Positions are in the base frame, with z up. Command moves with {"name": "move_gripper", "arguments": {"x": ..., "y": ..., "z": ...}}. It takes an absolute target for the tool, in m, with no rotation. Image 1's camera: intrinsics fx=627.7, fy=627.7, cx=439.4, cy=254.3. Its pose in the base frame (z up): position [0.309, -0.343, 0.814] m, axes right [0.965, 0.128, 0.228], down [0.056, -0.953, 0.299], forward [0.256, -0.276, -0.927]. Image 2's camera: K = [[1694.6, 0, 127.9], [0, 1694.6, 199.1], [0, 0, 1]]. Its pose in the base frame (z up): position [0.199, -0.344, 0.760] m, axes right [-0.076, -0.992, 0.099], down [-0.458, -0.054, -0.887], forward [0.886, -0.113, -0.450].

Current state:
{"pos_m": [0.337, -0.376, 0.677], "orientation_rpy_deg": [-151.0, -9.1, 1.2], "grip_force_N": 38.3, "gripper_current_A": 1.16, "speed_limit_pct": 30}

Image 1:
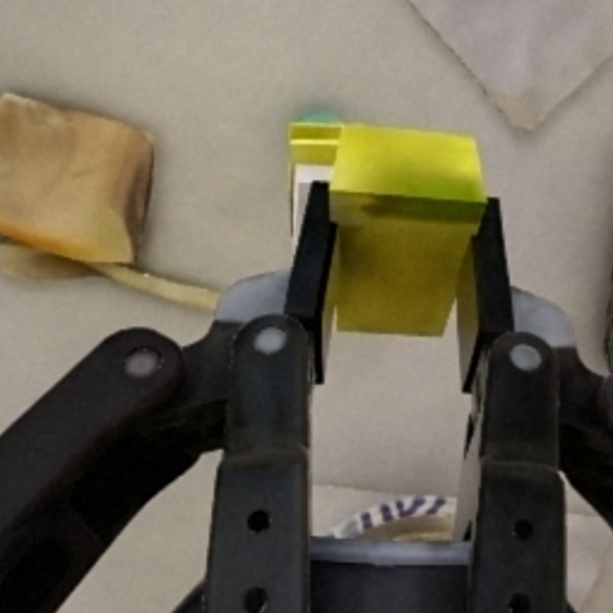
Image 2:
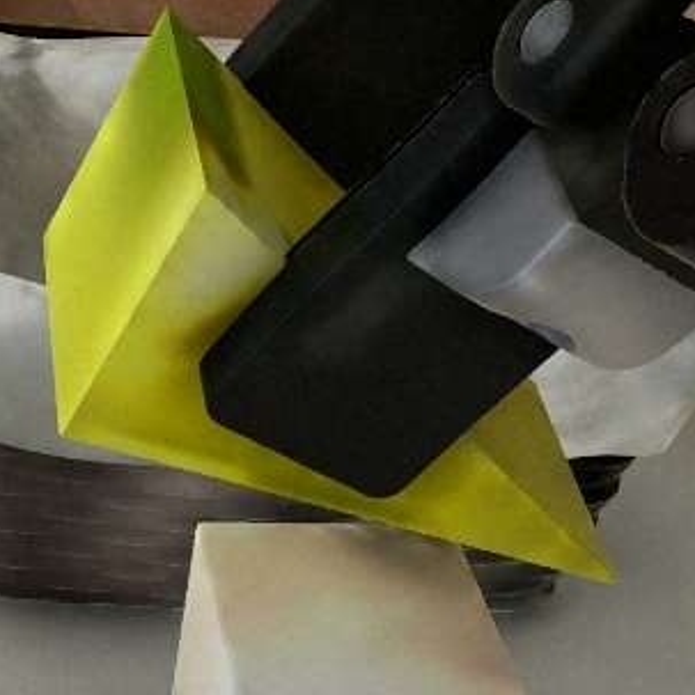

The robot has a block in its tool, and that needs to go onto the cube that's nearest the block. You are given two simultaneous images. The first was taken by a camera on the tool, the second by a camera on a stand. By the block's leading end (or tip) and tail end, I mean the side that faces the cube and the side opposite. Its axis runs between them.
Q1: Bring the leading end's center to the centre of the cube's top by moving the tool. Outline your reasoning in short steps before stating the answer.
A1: Now at [0.337, -0.376, 0.677]
Move by [-0.010, -0.004, -0.017]
x: 0.337 - 0.010 = 0.327
y: -0.376 - 0.004 = -0.380
z: 0.677 - 0.017 = 0.660
Final answer: {"name": "move_gripper", "arguments": {"x": 0.327, "y": -0.380, "z": 0.660}}

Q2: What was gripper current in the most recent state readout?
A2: 1.16 A

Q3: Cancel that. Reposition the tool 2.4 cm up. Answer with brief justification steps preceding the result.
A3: Now at [0.337, -0.376, 0.677]
Move by [0.000, 0.000, 0.024]
x: 0.337 + 0.000 = 0.337
y: -0.376 + 0.000 = -0.376
z: 0.677 + 0.024 = 0.701
Final answer: {"name": "move_gripper", "arguments": {"x": 0.337, "y": -0.376, "z": 0.701}}
